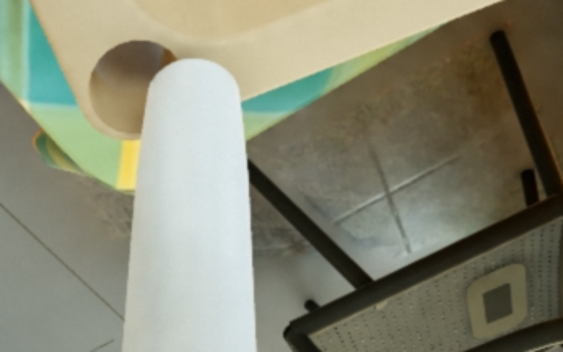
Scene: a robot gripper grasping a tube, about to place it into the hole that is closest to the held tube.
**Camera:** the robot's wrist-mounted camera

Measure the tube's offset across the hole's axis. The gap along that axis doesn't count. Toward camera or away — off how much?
2 mm away from the camera.

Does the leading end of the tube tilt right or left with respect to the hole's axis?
Right

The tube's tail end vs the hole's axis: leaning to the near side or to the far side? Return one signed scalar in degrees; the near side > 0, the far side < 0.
-5

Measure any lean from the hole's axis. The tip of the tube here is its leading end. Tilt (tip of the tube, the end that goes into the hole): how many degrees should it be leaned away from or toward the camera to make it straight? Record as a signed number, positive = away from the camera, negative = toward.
5°
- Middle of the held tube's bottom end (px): [193, 98]
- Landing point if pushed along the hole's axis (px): [188, 85]
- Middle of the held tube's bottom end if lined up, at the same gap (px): [140, 102]
